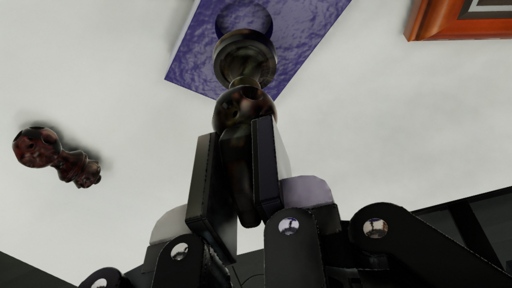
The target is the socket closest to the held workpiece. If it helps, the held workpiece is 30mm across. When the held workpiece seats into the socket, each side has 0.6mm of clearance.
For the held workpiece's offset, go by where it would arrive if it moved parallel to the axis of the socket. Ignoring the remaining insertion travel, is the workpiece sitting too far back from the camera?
No.
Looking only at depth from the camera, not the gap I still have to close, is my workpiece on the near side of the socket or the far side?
It's on the near side.
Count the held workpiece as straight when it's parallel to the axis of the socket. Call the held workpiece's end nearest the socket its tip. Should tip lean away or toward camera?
toward
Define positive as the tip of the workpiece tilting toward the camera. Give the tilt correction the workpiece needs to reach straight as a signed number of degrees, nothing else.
2
